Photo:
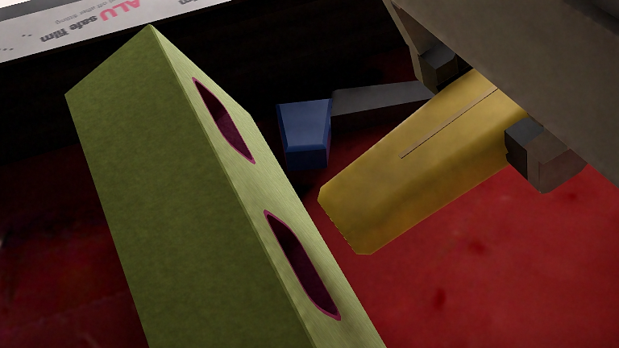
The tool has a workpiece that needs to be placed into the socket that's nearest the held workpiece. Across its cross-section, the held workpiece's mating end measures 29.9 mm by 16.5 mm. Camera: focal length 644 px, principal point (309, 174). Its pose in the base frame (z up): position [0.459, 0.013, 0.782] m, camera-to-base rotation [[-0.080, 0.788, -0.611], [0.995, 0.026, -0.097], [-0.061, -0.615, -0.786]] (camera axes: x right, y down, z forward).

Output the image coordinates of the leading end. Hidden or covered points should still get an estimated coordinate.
(335, 226)
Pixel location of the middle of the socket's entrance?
(301, 263)
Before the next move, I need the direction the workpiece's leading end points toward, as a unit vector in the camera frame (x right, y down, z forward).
[-0.81, 0.58, -0.02]
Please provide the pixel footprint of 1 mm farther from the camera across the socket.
0.8
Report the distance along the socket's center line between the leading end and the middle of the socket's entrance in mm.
12 mm
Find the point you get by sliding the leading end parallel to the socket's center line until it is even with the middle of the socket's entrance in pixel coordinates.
(304, 249)
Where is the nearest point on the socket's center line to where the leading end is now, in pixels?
(335, 238)
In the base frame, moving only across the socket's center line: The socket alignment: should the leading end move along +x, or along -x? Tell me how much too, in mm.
+x, 11 mm
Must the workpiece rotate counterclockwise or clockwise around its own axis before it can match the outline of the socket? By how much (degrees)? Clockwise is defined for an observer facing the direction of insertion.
counterclockwise, 13°
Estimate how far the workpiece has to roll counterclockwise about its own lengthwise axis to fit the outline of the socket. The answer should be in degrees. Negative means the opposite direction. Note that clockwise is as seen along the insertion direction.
13
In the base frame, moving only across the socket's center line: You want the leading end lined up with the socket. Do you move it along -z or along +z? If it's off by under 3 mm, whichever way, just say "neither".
+z
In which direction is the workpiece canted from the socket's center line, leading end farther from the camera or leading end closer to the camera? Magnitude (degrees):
closer, 9°
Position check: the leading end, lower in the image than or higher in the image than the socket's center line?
higher
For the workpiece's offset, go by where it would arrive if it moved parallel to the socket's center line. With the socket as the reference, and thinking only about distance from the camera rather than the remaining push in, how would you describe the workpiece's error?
Further from the camera than the target
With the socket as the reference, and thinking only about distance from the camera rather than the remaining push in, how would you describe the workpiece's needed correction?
Closer to the camera
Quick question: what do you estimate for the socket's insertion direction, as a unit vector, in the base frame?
[0.45, -0.78, -0.43]
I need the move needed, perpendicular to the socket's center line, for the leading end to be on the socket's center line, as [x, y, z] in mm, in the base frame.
[10.9, 0.6, 10.3]
